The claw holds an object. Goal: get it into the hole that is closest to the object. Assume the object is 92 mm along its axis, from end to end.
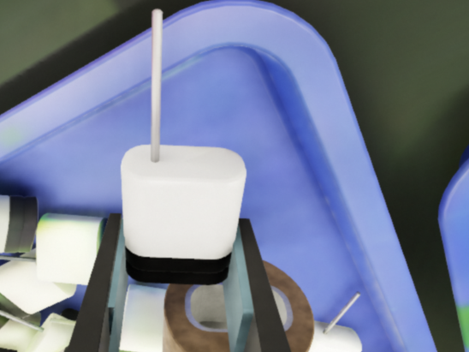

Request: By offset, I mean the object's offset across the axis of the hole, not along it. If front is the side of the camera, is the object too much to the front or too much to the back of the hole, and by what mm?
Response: Too much to the front, 6.7 mm.
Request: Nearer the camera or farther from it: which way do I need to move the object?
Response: Farther from it.
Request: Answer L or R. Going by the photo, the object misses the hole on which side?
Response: L
